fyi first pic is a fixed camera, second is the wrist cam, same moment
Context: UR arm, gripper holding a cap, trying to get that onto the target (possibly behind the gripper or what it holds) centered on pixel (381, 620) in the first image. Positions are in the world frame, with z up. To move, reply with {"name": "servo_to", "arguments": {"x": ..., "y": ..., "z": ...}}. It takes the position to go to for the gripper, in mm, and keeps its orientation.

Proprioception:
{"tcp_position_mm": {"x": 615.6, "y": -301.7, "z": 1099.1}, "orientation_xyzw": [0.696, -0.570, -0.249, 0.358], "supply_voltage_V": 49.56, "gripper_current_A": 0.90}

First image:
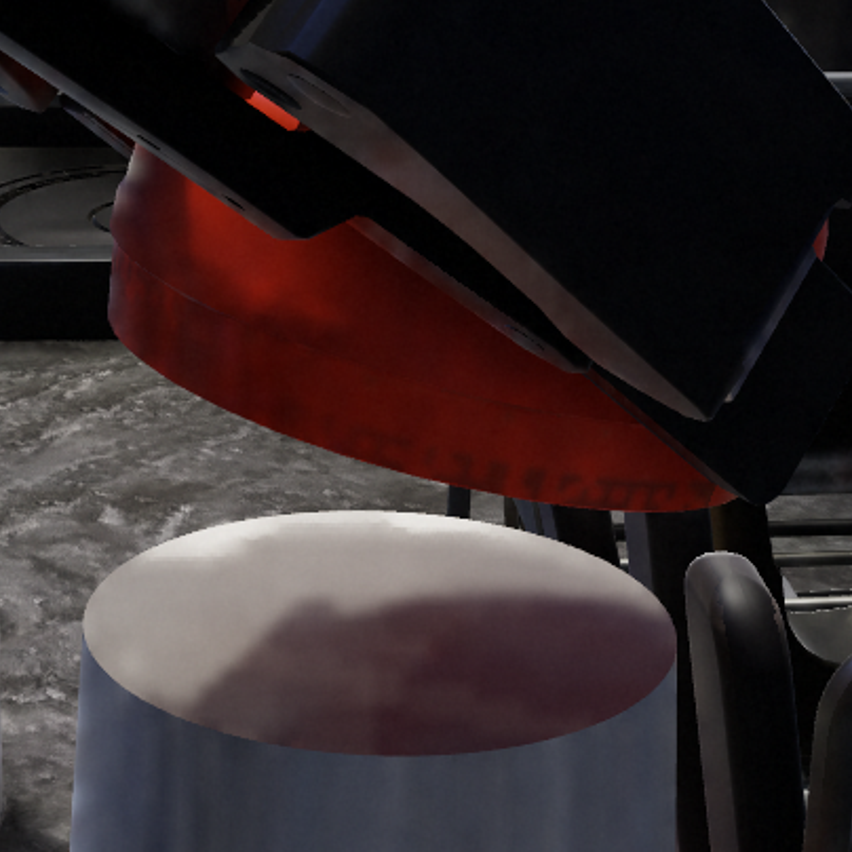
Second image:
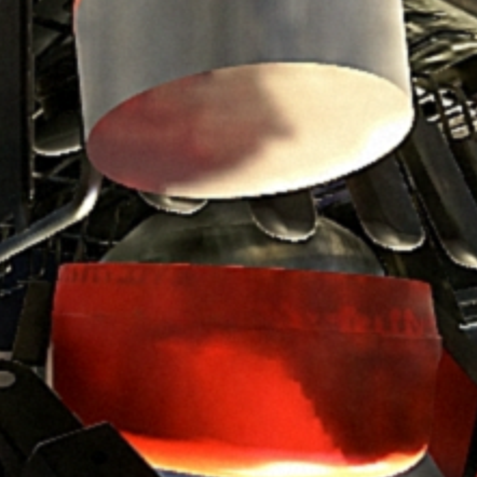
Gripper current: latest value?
0.90 A

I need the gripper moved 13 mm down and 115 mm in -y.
{"name": "servo_to", "arguments": {"x": 615.6, "y": -416.7, "z": 1086.1}}
